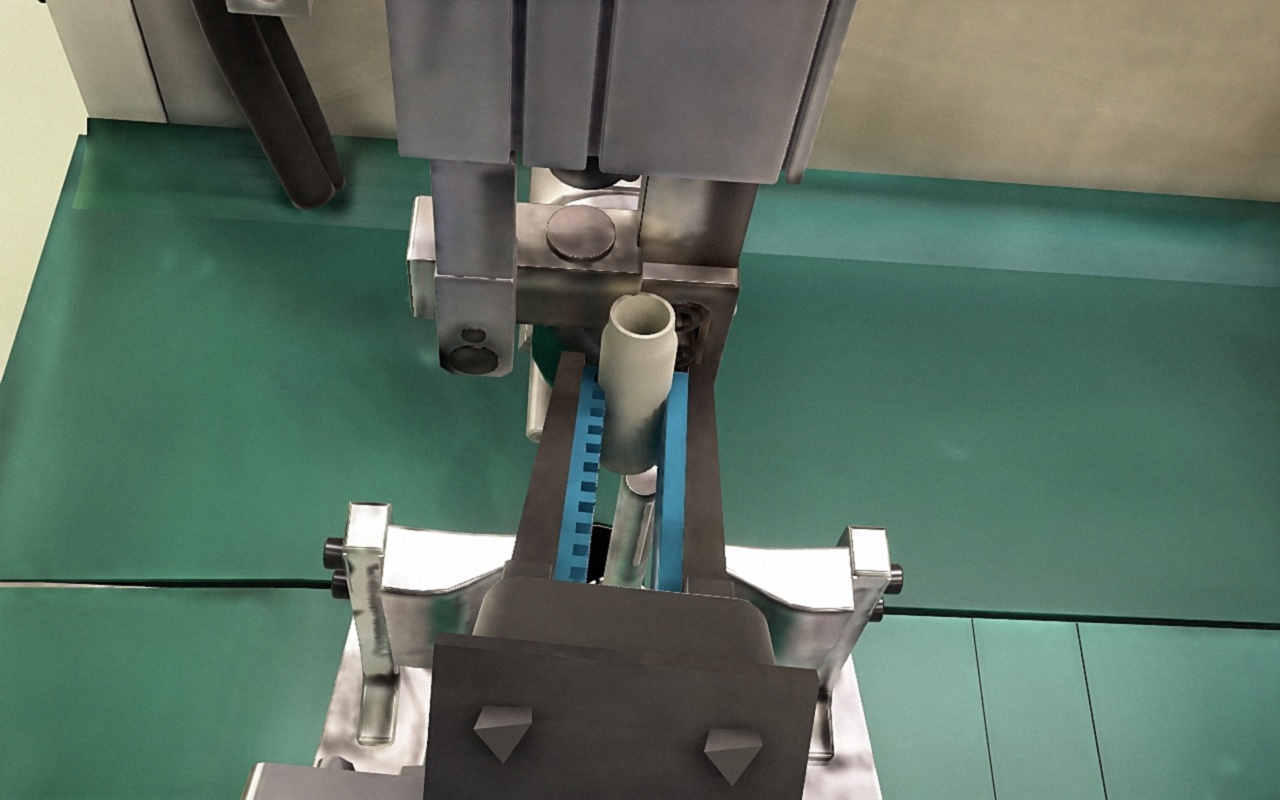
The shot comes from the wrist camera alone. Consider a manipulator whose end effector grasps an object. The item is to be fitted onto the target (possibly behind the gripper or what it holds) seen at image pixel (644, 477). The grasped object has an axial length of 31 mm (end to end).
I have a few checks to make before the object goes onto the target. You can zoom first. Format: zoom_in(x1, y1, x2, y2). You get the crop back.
zoom_in(490, 300, 760, 570)
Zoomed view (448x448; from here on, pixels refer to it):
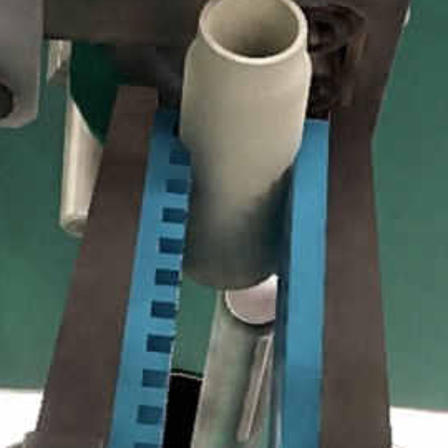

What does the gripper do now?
Tilt the object's top 2° right and 9° closer to the camera, pivoting on its lower end. Shift the object 0.37 cm right and 0.13 cm closer to the camera. Then push it straight on.
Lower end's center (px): (226, 248)
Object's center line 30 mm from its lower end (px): (252, 29)
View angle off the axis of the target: 29°
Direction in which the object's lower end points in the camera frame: [-0.08, 0.65, 0.75]

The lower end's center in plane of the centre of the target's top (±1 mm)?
No
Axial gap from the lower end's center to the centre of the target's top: 0.56 cm
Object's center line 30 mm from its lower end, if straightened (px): (258, 73)
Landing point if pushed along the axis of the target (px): (221, 276)
